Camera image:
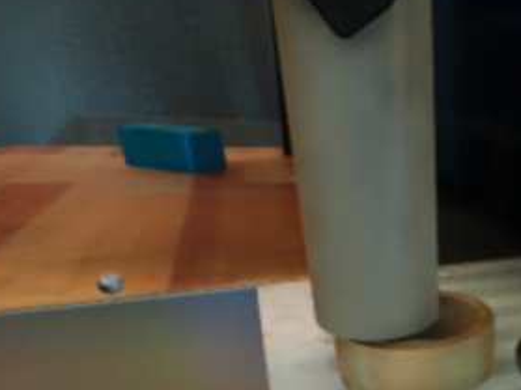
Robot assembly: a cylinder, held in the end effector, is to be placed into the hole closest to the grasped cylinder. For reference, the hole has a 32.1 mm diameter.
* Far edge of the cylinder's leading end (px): (379, 293)
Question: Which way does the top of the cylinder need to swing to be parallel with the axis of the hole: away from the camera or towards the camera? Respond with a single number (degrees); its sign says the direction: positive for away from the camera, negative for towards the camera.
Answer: 1
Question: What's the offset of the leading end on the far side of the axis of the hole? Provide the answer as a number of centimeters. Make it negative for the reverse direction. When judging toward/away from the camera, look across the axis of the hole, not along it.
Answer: -0.2
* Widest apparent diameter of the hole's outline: 128 px
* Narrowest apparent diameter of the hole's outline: 49 px
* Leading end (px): (379, 315)
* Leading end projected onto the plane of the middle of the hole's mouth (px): (379, 320)
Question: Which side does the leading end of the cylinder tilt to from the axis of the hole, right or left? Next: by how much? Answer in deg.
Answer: Left, 1°
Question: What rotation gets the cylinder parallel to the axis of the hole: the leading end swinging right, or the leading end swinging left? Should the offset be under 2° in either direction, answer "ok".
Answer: ok
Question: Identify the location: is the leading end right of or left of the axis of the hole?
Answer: Left
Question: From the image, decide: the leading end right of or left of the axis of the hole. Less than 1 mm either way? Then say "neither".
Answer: Left
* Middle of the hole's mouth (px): (416, 315)
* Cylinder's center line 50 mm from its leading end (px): (362, 101)
